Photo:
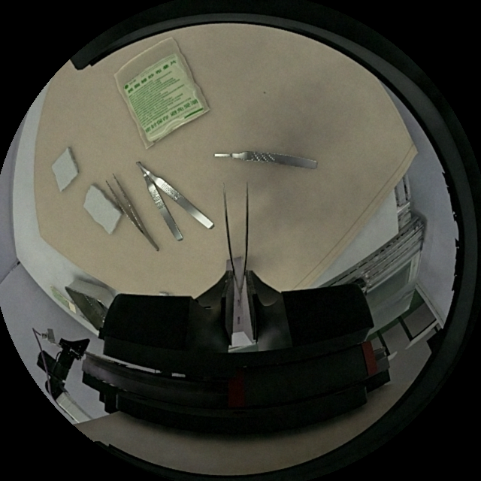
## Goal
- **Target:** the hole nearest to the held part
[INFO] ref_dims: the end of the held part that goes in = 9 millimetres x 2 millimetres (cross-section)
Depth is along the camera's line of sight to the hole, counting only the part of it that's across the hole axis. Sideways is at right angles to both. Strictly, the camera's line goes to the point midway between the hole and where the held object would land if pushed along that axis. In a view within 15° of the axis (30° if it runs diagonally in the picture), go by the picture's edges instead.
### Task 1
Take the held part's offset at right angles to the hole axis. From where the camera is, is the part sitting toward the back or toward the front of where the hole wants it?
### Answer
front
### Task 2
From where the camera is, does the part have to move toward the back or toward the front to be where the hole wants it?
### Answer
back
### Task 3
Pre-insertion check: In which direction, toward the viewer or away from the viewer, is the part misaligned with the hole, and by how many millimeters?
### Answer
Toward the viewer, 7.4 mm
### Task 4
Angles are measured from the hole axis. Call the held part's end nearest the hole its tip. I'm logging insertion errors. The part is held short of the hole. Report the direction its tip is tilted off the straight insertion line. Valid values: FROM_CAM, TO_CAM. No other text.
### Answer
FROM_CAM
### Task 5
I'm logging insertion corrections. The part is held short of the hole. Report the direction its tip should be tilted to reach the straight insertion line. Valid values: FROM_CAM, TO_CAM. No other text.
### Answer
TO_CAM
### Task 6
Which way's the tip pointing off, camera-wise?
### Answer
Away from the camera.
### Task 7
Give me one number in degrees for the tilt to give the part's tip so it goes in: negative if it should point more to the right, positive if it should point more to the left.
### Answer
-10.9°
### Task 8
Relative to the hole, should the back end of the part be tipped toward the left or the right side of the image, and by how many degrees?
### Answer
Toward the left side, 10.9 degrees
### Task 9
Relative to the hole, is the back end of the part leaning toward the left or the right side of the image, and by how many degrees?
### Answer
Toward the right side, 10.9 degrees
